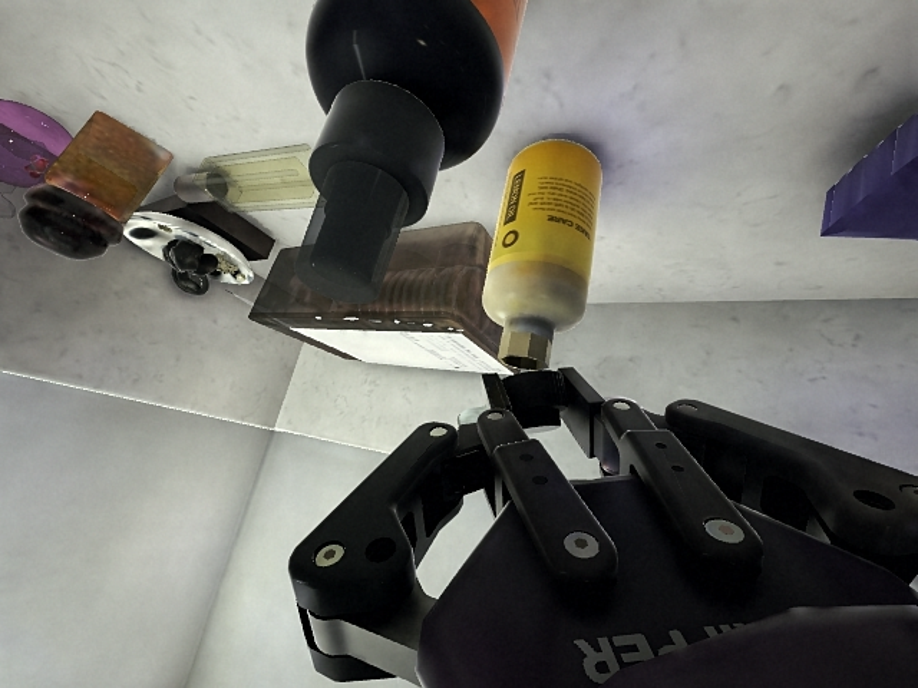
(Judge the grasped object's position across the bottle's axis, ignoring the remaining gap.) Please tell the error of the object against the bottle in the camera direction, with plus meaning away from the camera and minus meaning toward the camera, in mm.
-3.7 mm

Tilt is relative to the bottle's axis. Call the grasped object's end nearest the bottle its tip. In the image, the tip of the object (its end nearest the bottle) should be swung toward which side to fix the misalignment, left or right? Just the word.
right

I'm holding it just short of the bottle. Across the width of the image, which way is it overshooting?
To the right.
